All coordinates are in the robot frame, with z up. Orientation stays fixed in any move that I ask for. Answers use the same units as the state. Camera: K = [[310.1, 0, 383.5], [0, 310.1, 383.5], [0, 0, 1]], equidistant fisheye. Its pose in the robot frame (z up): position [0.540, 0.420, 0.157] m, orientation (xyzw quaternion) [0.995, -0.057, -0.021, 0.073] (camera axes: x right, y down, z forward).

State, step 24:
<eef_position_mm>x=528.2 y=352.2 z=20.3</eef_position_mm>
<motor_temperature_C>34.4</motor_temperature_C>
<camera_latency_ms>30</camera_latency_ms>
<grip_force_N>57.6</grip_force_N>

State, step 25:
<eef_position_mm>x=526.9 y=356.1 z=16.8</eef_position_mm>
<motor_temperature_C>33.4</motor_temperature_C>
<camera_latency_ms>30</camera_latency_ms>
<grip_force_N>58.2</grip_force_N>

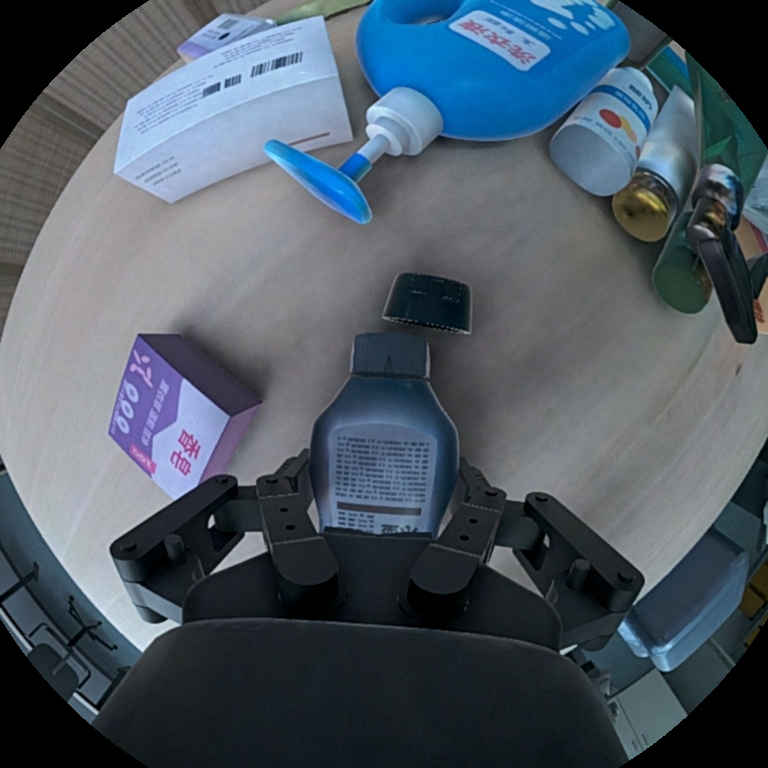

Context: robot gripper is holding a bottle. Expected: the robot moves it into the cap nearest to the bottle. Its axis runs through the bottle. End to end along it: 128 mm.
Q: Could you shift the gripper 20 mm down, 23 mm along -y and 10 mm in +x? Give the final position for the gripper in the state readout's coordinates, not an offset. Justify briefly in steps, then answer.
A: Now at x=526.9 y=356.1 z=16.8
Move by x=10.0 y=-23.0 z=-20.0
x: 526.9 + 10.0 = 536.9
y: 356.1 - 23.0 = 333.1
z: 16.8 - 20.0 = -3.2
So: x=536.9 y=333.1 z=-3.2
